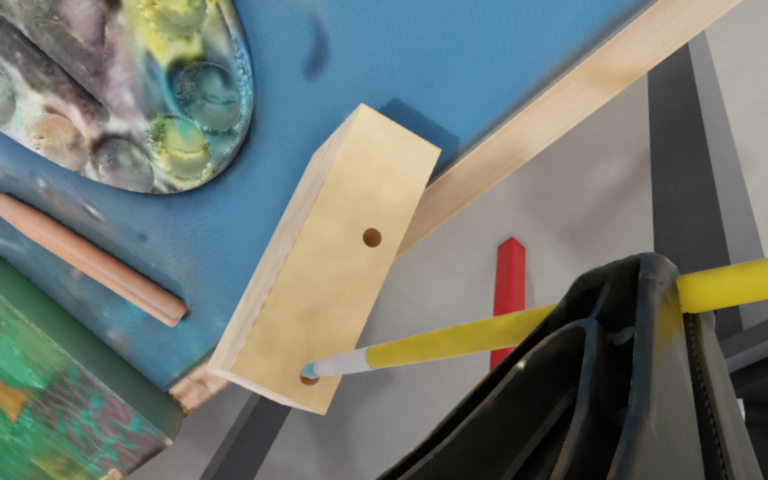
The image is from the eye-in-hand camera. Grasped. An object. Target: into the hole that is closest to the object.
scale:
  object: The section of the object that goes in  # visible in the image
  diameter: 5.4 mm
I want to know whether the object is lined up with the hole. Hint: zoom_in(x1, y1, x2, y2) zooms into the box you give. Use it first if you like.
zoom_in(250, 310, 360, 420)
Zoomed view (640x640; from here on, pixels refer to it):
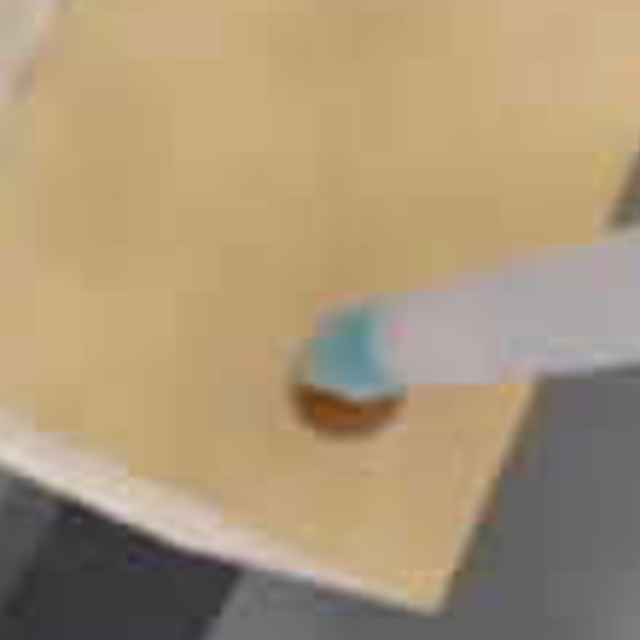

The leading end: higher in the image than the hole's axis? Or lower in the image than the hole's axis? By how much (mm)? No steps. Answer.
higher, 1.2 mm

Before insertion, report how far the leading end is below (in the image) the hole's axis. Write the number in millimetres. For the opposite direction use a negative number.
-1.2

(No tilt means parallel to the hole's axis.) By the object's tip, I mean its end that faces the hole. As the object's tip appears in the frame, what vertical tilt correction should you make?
Tip tilted up

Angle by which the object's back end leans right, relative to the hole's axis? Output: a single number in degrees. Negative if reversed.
8

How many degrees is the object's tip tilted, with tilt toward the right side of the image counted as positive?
-8°

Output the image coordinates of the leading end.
(312, 358)

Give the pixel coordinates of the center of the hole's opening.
(348, 378)

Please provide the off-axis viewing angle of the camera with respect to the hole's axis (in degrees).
14°

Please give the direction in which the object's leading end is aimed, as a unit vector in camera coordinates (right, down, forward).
[-0.46, 0.23, 0.86]

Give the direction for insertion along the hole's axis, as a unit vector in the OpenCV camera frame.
[-0.34, 0.16, 0.93]

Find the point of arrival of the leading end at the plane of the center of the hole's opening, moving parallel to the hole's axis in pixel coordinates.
(259, 355)

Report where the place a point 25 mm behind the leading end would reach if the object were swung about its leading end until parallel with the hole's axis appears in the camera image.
(454, 366)

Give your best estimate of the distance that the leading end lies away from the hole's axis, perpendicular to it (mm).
4.8 mm

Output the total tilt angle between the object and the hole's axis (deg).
9°
